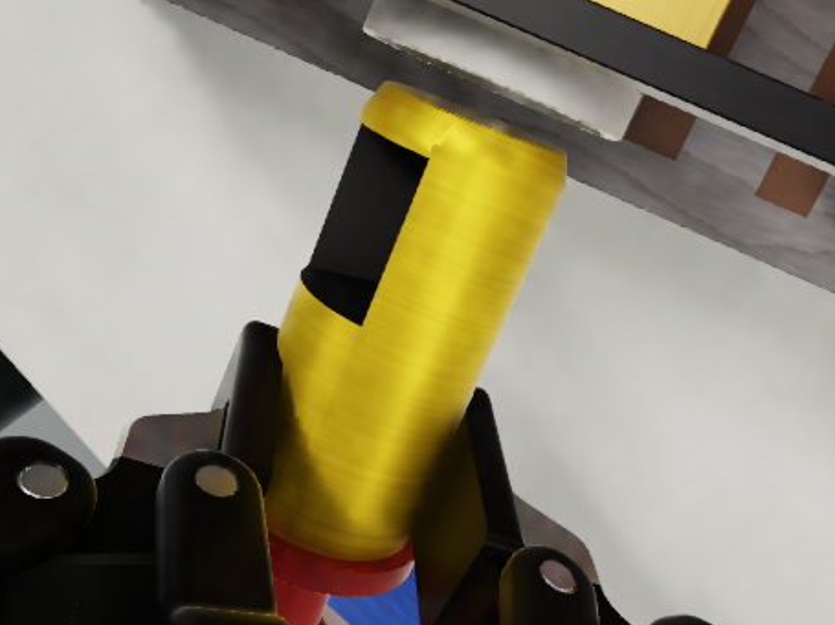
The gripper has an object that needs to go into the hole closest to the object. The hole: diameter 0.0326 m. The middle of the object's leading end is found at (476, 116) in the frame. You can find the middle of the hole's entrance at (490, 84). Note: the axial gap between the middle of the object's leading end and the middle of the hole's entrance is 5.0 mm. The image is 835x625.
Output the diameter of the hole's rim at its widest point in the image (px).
237 px

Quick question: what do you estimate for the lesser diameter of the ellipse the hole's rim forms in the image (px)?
4 px

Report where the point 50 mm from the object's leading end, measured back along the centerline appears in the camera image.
(355, 410)

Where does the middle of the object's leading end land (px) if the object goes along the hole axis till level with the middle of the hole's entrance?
(490, 84)

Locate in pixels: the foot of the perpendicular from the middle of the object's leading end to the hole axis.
(476, 116)

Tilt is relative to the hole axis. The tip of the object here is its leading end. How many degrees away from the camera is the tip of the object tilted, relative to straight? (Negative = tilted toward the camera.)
-2°

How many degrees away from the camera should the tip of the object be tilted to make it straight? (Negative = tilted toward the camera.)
2°

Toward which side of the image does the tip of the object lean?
Left
